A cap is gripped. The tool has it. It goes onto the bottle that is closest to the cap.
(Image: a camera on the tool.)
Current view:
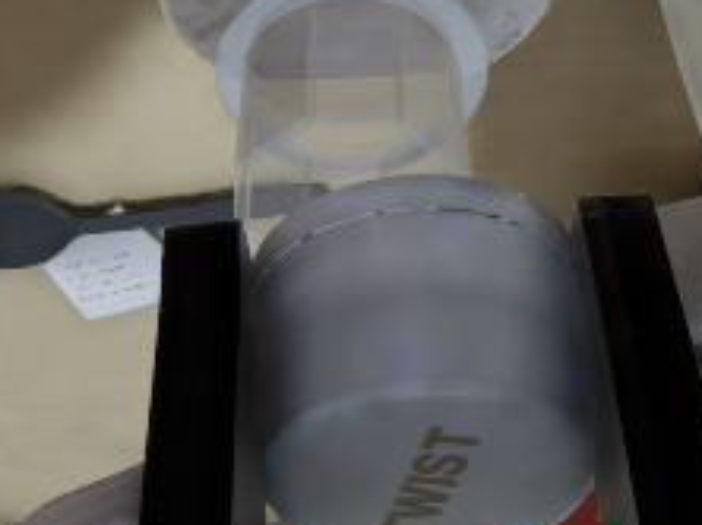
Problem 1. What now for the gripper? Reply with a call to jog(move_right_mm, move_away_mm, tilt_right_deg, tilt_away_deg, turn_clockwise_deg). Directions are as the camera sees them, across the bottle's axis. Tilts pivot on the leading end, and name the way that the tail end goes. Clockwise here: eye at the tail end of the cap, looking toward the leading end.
jog(-6.4, 3.9, -2, -4, 0)
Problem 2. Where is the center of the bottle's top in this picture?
(349, 202)
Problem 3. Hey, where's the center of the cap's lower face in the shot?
(413, 279)
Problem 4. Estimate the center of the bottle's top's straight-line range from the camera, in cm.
15.0 cm
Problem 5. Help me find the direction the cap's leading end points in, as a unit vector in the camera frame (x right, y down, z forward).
[-0.01, -0.66, 0.75]
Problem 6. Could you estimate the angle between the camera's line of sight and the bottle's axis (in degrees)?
47 deg
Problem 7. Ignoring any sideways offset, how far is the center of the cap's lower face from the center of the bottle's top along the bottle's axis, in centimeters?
1.38 cm
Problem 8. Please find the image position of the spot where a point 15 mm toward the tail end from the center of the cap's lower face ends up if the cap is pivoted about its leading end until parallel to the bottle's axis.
(419, 412)
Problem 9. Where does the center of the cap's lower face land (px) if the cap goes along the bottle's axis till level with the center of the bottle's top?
(409, 176)
